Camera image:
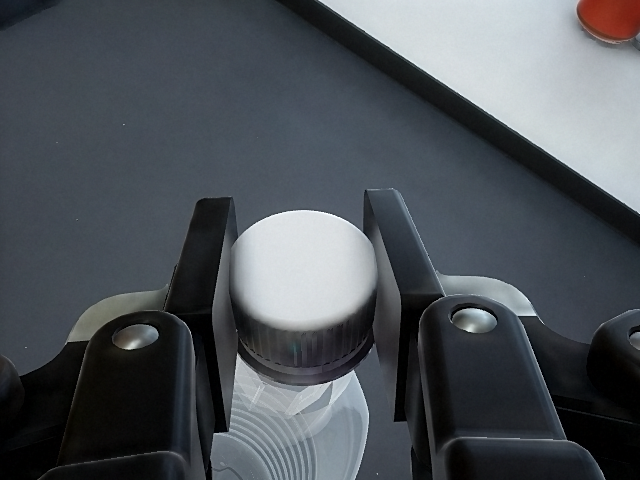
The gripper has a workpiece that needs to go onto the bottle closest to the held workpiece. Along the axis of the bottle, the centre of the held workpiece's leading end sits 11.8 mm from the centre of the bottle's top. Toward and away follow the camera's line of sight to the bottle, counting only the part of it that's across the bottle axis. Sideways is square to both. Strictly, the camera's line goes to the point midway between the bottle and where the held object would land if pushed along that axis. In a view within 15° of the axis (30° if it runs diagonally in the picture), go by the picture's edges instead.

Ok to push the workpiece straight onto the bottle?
No. Tilt the workpiece's tail end 16 deg right and 3 deg towards the camera, pivoting on its leading end. Then guide it straight on.
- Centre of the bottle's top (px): (289, 346)
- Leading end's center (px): (304, 319)
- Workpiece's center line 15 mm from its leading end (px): (302, 267)
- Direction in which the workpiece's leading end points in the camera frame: [0.00, 0.67, 0.74]
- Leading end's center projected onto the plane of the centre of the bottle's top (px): (290, 345)
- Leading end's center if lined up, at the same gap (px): (302, 321)
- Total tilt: 16 deg
